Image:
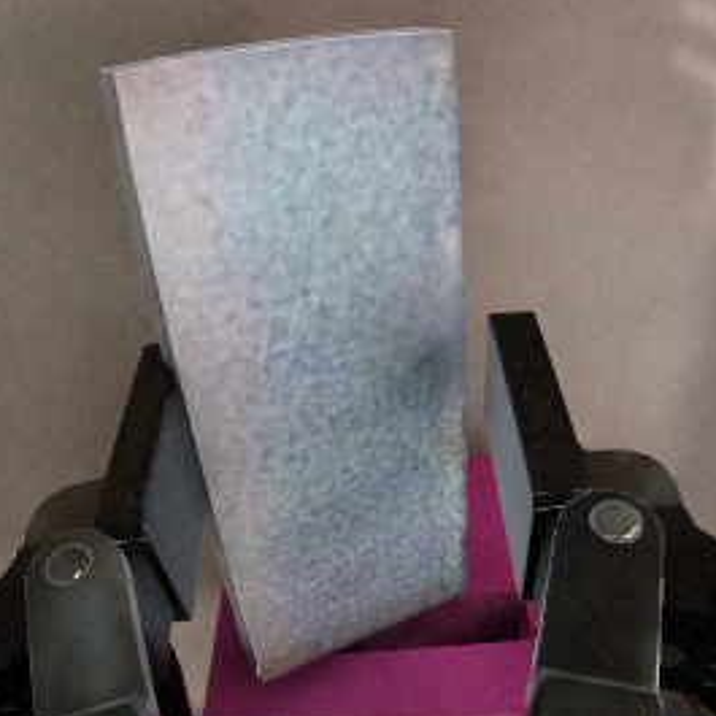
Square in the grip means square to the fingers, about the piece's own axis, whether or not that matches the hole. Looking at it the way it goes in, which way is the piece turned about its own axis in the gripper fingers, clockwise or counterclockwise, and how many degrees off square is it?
27° counterclockwise
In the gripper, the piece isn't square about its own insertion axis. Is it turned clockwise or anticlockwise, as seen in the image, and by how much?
anticlockwise, 27°
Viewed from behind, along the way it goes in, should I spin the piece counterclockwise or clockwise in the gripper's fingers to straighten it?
clockwise
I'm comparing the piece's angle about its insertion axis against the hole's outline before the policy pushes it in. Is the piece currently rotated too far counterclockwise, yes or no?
Yes.
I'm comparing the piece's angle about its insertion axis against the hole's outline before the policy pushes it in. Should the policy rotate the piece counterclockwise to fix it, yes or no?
No.
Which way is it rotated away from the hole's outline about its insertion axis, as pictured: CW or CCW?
CCW
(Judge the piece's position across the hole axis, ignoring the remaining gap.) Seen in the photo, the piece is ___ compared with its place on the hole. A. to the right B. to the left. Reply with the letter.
B
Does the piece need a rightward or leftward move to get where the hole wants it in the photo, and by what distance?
Rightward, 8.0 mm
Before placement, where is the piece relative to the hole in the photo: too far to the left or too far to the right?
It's too far to the left.
